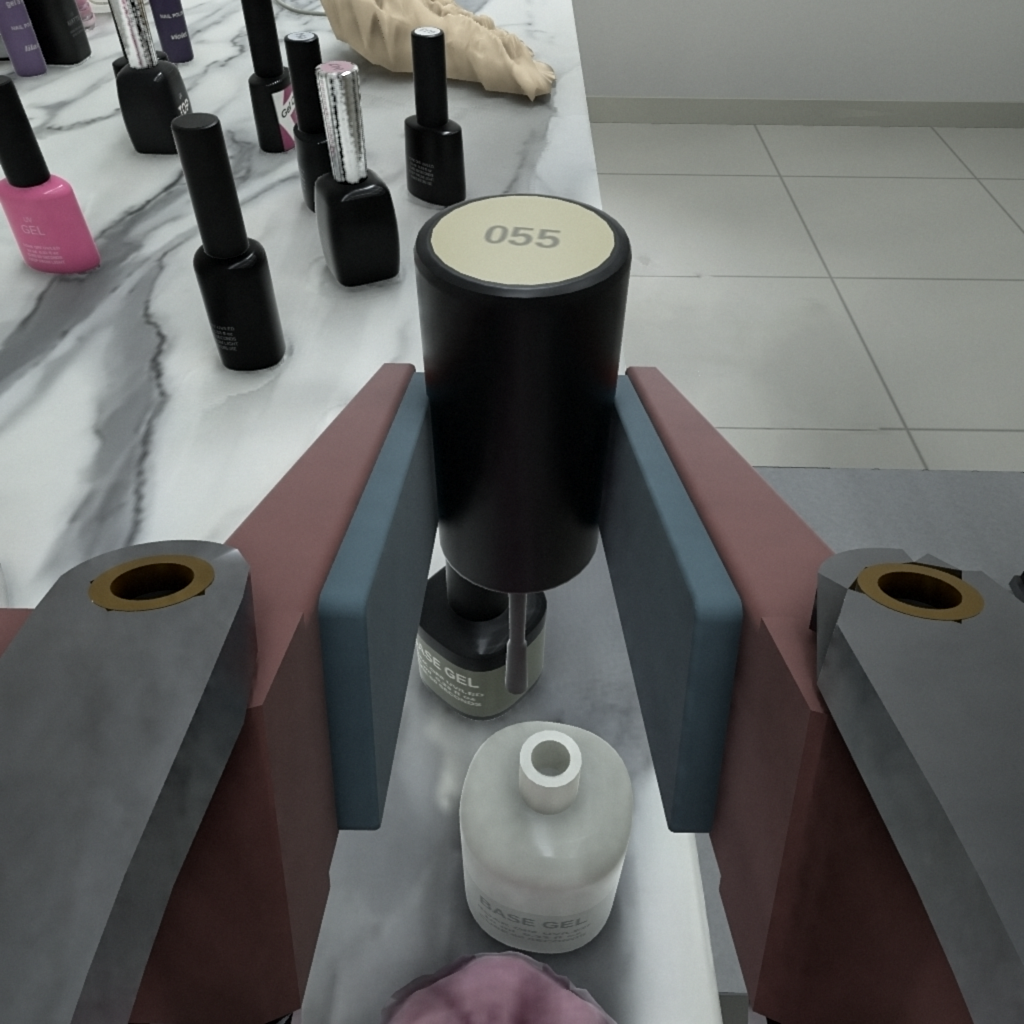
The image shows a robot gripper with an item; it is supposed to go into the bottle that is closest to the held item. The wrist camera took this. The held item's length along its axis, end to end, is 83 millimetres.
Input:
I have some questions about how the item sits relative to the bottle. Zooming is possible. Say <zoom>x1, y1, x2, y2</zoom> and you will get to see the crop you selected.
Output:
<zoom>390, 570, 680, 860</zoom>
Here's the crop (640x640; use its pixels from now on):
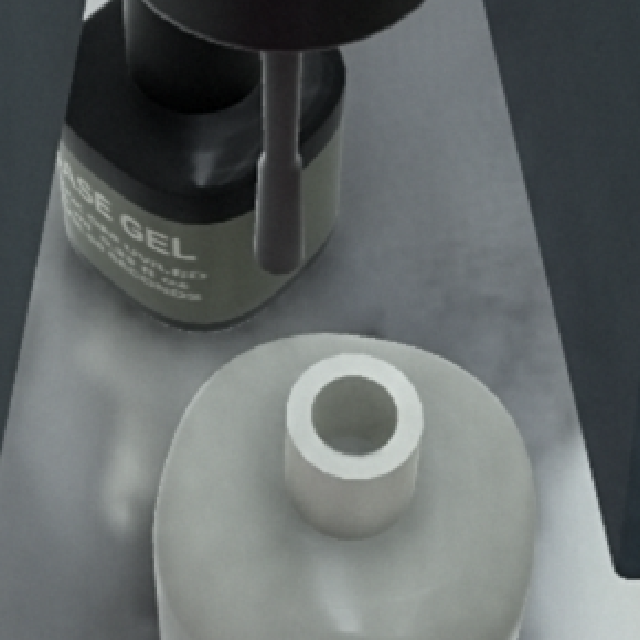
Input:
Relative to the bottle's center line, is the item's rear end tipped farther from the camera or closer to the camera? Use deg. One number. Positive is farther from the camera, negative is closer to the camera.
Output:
0
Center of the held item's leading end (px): (279, 253)
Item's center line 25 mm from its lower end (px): (282, 52)
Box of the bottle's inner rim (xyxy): [310, 375, 398, 456]
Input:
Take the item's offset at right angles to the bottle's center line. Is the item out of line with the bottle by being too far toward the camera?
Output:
No
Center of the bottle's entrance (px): (354, 415)
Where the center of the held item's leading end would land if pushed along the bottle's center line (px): (277, 348)
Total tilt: 0°
